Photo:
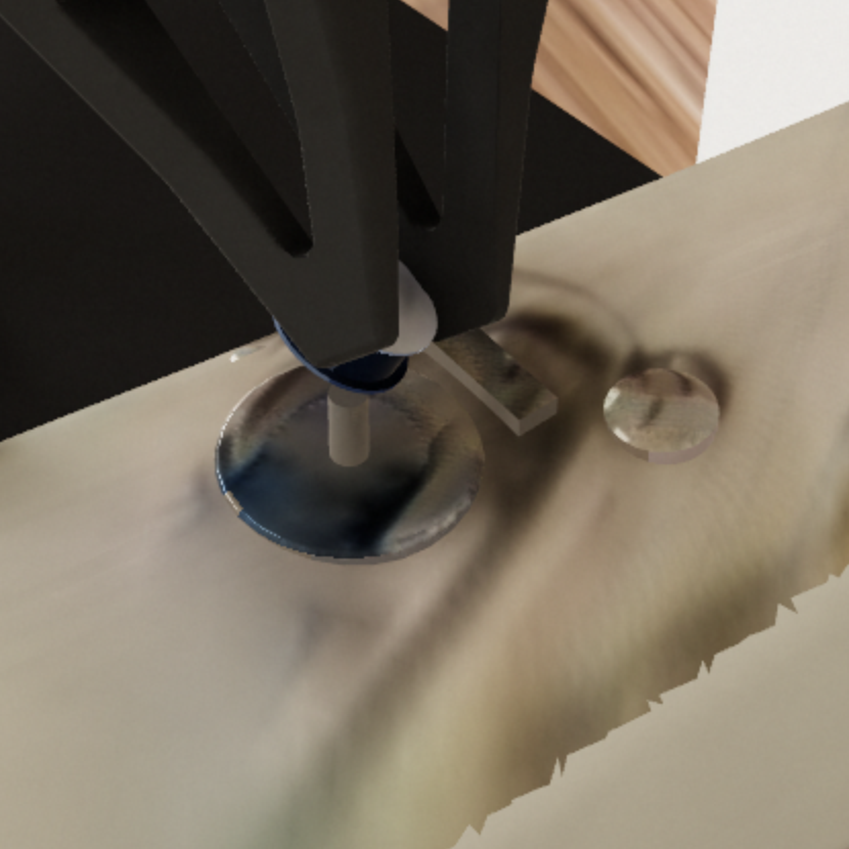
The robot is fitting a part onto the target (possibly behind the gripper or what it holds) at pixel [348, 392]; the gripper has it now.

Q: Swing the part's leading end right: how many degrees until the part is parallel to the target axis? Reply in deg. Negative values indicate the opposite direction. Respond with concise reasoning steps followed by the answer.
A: Leading end at (339, 334)
10 mm back along its center line: (375, 287)
If it were straight, that would be at (338, 283)
The difference has a component of 36.9 px right
At about 7.4 px/mm, that's 36.9 / 7.4 = 5.0 mm
Its top leans asin(5.0 / 10) = 30° that way, so its leading end points left
So: 30
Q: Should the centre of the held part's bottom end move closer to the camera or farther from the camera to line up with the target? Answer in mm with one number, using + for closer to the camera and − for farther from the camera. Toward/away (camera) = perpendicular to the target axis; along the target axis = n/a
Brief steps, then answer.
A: Leading end at (339, 334), target at (348, 392)
Gap along the axis ≈ 9.3 mm
Pushed straight on, it lands at (340, 381)
Its miss has a component of 11.6 px farther from the camera
Scale that way ≈ 5.26 px/mm
Offset = 11.6 / 5.26 = 2.2 mm
So: 2.2
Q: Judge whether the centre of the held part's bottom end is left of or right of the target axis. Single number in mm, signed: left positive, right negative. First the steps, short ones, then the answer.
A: Leading end at (339, 334), target at (348, 392)
Gap along the axis ≈ 9.3 mm
Pushed straight on, it lands at (340, 381)
Its miss has a component of 8.3 px left
Scale that way ≈ 7.25 px/mm
Offset = 8.3 / 7.25 = 1.1 mm
So: 1.1
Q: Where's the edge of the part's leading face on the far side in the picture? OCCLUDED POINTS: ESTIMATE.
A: (336, 282)
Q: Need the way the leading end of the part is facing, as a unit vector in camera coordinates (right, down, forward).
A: [-0.53, 0.62, 0.59]
